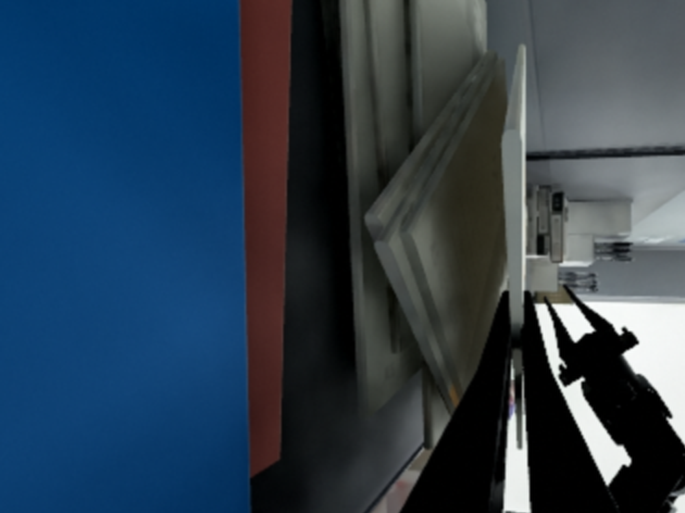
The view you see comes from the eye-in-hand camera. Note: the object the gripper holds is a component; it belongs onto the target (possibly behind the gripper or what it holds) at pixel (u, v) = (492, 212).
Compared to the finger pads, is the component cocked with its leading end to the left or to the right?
left

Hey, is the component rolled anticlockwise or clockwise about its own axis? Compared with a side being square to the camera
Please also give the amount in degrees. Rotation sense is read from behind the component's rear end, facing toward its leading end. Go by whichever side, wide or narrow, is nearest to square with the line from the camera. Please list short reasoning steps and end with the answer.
Across its leading end, its midline runs from (513, 65) to (520, 302)
Square to the camera, that would run from (516, 73) to (519, 328)
So it's rolled about 27° anticlockwise
Final answer: anticlockwise, 27°

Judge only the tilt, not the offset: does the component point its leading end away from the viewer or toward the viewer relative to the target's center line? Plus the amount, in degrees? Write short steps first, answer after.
If it were straight, the component would be seen about 83° from end-on
It's seen about 88° from end-on
Its rear end leans 88 - 83 = 5° away from the viewer, so its leading end points toward the viewer
Final answer: toward, 5°

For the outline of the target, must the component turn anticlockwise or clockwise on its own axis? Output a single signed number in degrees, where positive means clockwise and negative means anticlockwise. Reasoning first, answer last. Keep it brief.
Across its leading end, its midline runs from (513, 65) to (520, 302)
Matched to the target, that would run from (513, 68) to (520, 295)
So it's rolled about 5° clockwise
Final answer: -5

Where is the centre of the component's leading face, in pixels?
(517, 209)

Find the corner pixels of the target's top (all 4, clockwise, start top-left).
(504, 56), (516, 206), (476, 428), (411, 233)

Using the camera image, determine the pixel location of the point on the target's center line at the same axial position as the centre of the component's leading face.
(518, 212)

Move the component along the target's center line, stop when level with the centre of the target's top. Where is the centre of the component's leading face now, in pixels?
(491, 209)
